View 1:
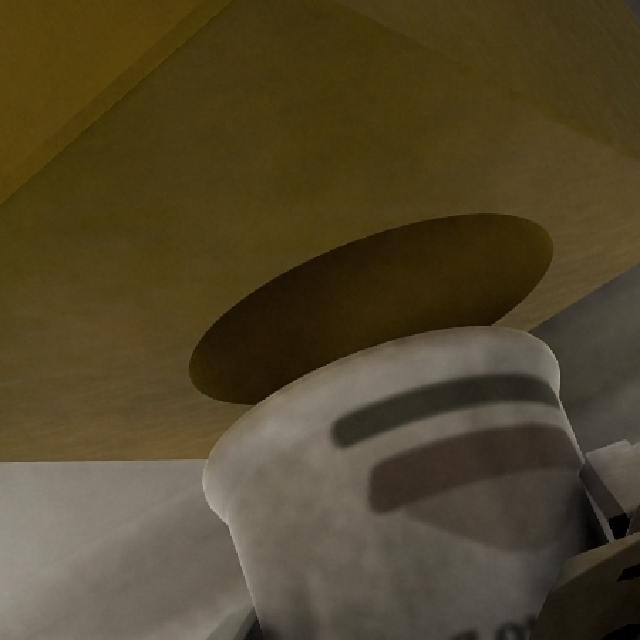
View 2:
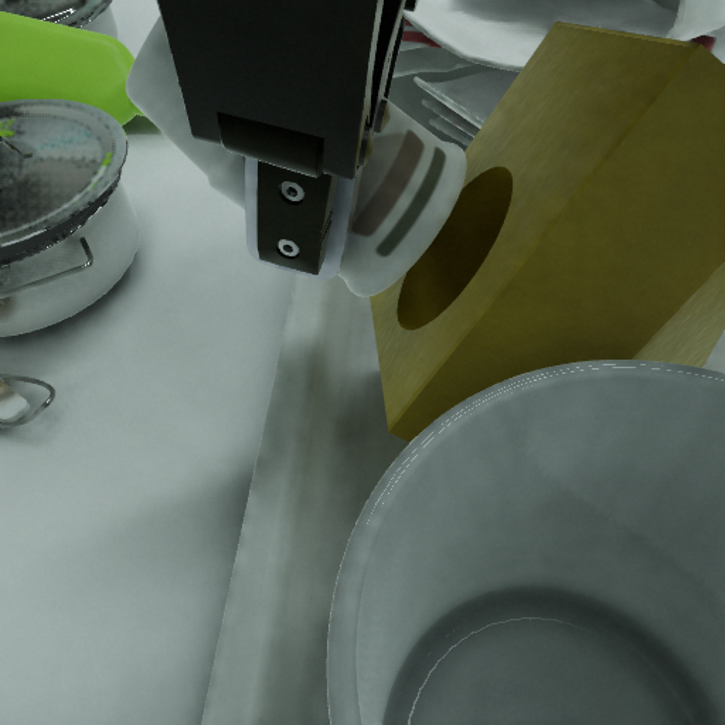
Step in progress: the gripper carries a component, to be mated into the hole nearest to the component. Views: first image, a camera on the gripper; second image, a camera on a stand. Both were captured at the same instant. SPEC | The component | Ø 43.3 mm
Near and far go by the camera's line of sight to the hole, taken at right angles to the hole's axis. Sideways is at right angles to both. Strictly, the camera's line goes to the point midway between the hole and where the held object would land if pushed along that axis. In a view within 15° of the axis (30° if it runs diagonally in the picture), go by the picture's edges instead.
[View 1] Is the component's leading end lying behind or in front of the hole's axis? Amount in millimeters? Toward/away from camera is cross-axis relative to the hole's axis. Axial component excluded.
4.3 mm behind
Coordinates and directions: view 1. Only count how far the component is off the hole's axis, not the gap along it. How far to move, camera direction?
4.3 mm toward the camera.
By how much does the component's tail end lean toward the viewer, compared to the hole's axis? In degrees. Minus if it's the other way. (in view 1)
+5
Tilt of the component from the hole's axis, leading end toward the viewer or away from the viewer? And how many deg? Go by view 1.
5 degrees away
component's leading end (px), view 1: (383, 422)
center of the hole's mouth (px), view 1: (377, 317)
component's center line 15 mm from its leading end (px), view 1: (426, 540)
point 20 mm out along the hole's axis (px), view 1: (437, 473)
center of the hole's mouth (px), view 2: (449, 248)
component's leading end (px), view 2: (407, 223)
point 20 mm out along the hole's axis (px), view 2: (382, 205)
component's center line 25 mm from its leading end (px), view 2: (325, 163)
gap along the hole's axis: 10.9 mm
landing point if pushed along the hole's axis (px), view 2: (442, 246)
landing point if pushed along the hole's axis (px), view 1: (352, 341)
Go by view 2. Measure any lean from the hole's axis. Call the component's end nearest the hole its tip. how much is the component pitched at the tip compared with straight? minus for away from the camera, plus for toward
-3°
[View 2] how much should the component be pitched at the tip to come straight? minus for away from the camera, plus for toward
+3°
